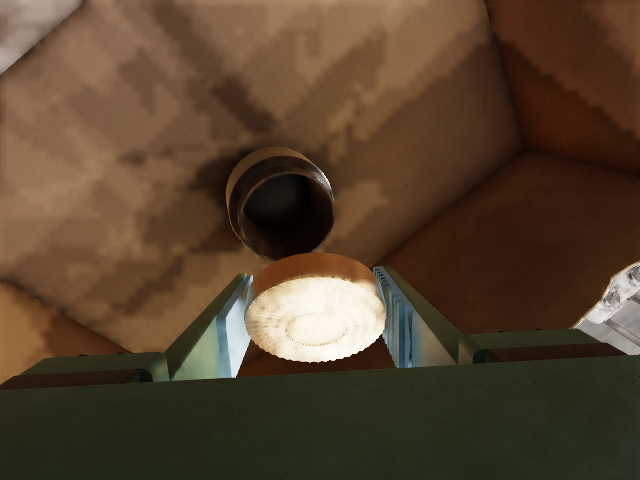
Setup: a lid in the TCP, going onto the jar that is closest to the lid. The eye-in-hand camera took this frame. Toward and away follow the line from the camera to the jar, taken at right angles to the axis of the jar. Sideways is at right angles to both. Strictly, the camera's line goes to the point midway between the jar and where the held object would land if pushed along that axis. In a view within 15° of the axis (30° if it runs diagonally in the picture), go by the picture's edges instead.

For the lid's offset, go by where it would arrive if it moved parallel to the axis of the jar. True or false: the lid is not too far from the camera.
False
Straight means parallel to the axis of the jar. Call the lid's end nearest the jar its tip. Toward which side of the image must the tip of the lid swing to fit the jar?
Left
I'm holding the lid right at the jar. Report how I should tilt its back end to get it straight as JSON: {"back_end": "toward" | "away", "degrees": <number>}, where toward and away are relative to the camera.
{"back_end": "toward", "degrees": 8}
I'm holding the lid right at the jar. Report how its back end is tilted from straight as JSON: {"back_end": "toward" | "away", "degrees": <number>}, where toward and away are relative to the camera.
{"back_end": "away", "degrees": 8}
